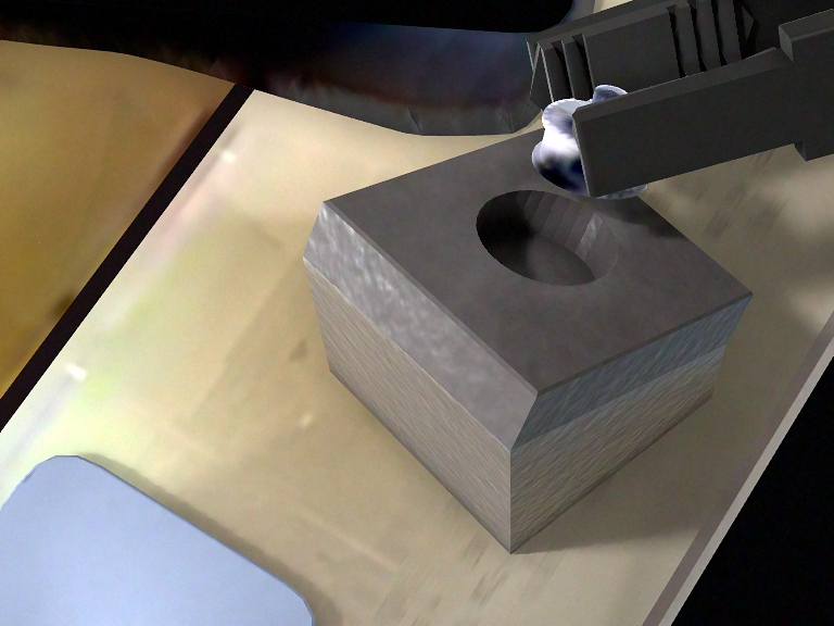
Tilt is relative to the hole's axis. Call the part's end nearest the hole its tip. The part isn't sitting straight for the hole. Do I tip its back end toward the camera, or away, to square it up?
Toward

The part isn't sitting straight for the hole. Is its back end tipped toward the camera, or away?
Away

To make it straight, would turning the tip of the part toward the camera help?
No

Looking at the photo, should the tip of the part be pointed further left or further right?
It should be pointed further left.

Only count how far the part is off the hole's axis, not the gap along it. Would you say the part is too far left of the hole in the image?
No

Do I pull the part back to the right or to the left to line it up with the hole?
left

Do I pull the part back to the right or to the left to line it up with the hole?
left

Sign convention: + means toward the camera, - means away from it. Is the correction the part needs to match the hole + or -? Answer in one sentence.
The correction is +.

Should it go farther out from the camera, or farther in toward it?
Farther in toward the camera, 16.5 mm.

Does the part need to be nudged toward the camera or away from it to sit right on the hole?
Toward it
